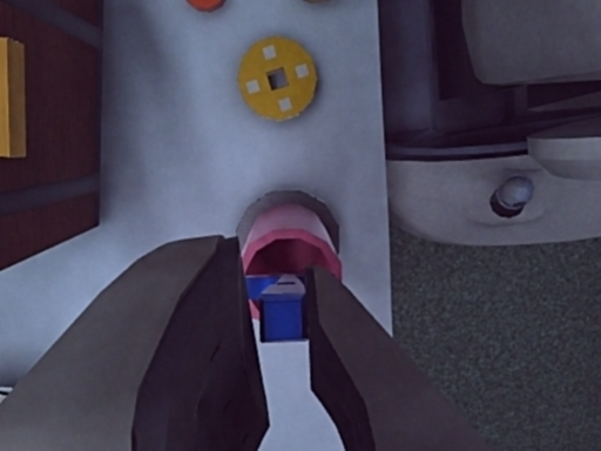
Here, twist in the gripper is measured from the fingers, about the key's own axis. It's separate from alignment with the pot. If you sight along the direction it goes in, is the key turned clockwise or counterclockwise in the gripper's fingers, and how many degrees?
Clockwise, 2 degrees
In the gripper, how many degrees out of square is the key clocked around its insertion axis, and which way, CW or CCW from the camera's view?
2° CW
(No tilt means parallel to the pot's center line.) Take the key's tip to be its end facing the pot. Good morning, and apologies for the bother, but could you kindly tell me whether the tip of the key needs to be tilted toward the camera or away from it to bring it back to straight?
Toward
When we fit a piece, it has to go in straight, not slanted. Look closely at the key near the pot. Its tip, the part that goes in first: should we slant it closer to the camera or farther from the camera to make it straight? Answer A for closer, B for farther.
A
